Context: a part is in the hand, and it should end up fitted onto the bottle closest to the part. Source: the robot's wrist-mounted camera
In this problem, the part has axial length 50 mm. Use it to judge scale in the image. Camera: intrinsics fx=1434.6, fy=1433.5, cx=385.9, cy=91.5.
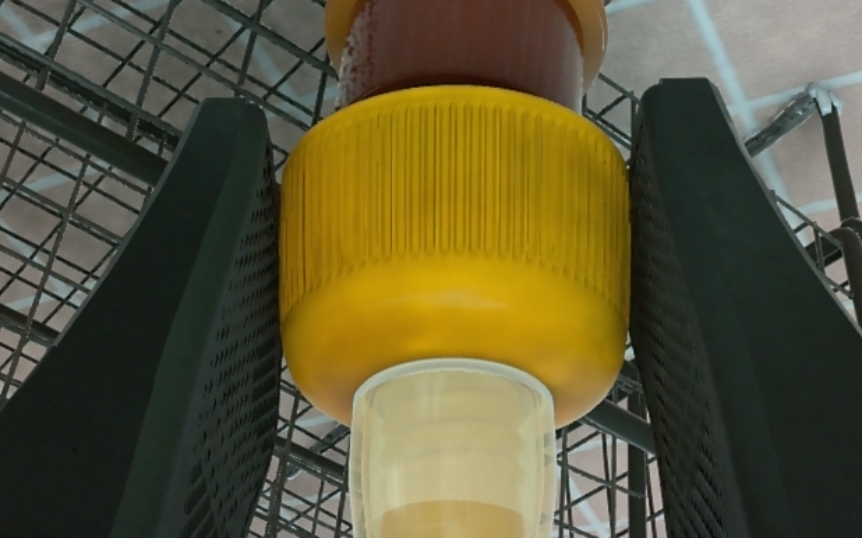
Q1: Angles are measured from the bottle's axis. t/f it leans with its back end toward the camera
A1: false

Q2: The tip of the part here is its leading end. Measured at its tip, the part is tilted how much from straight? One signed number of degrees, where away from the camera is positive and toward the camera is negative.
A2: -9°

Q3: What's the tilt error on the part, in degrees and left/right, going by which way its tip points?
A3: 4° left

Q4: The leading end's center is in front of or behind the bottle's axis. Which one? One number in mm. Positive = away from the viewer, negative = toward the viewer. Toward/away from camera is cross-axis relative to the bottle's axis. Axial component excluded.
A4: -2

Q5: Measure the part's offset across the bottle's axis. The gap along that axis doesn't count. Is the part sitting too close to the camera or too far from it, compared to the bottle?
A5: Too close

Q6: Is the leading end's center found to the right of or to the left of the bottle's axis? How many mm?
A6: 0 mm
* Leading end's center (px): [454, 187]
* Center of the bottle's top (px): [453, 162]
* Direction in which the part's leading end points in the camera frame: [0.02, -0.80, 0.60]
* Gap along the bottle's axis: 5 mm
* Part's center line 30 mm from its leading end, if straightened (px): [433, 468]
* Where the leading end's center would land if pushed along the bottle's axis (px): [457, 148]
